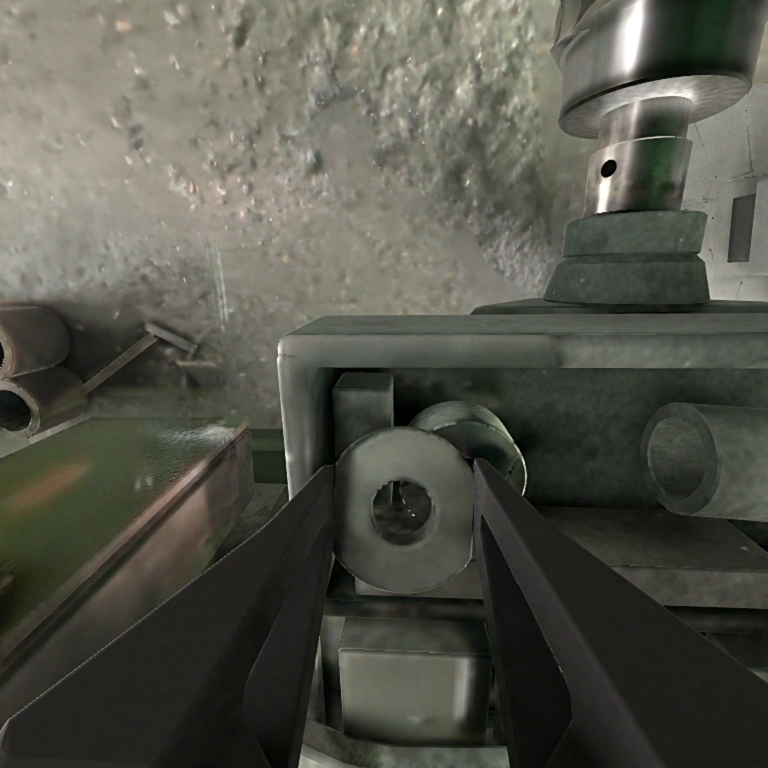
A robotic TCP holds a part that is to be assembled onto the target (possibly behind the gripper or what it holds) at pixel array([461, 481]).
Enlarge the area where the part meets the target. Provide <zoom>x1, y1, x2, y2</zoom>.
<zoom>170, 330, 580, 740</zoom>
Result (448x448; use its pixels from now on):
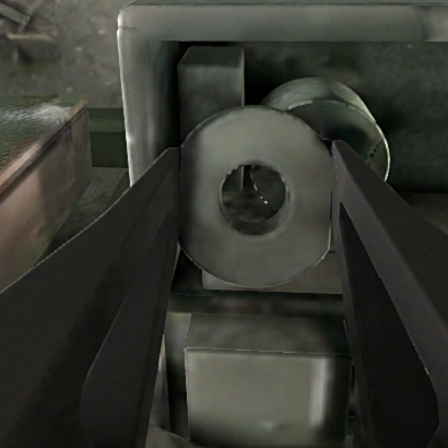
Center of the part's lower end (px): [253, 189]
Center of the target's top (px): [318, 165]
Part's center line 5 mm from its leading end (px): [253, 196]
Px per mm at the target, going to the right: 3.5
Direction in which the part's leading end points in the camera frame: [0.06, -0.01, 1.00]
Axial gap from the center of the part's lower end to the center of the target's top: 9 mm
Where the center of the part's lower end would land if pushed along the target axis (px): [254, 171]
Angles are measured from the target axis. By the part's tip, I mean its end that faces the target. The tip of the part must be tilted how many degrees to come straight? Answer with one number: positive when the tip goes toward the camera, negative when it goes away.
+15°
